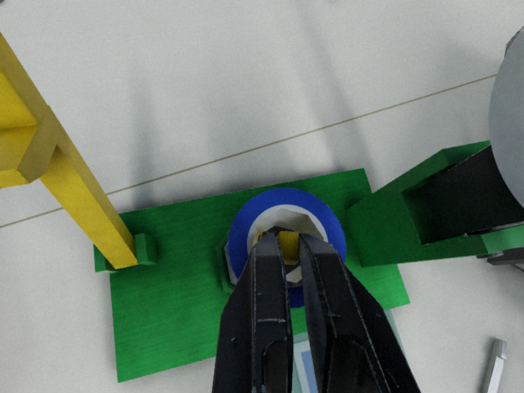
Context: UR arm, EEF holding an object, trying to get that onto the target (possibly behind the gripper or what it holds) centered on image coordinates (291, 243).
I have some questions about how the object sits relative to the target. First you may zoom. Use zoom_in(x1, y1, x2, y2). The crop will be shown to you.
zoom_in(220, 200, 320, 300)
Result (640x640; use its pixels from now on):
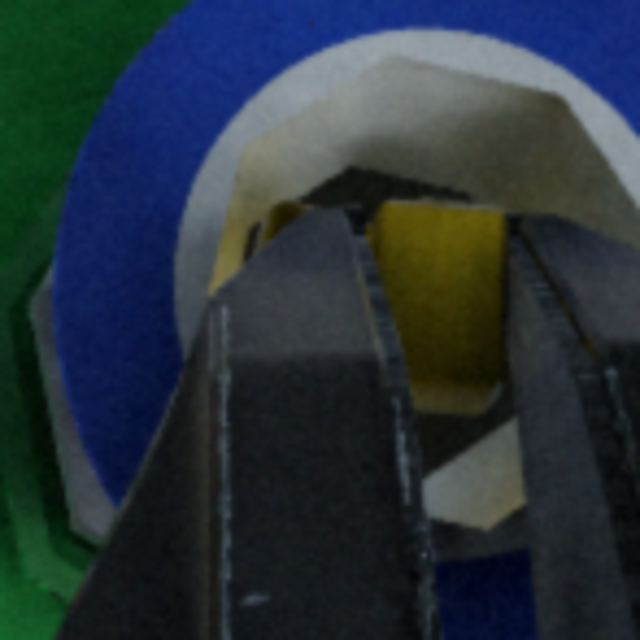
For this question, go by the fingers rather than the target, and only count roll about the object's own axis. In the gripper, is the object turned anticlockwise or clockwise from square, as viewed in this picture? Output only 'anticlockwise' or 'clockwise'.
clockwise
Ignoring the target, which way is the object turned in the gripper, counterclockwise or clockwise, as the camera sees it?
It's turned clockwise in the gripper.
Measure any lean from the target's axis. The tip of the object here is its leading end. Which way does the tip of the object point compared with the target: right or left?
Right
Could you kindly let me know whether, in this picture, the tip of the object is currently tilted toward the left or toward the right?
The tip is tilted toward the right.
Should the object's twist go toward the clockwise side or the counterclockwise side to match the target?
clockwise
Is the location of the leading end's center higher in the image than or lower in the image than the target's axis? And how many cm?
lower, 0.4 cm
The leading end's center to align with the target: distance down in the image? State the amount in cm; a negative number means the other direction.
-0.4
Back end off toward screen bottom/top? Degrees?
Toward screen top, 9°
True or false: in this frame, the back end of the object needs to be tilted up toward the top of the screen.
False
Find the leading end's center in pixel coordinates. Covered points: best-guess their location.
(430, 325)
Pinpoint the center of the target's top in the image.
(461, 281)
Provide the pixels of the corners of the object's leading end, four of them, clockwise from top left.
(370, 234), (498, 243), (493, 420), (360, 410)
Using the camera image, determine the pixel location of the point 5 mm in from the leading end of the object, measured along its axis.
(436, 303)
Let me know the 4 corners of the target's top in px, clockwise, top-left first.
(410, 190), (528, 208), (513, 373), (392, 356)
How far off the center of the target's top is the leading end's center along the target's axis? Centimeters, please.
Hard to tell when looking along the axis: probably 0.3 to 1.7 cm. A look from the side would help.
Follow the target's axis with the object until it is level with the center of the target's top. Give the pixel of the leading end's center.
(407, 338)
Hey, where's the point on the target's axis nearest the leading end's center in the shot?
(488, 263)
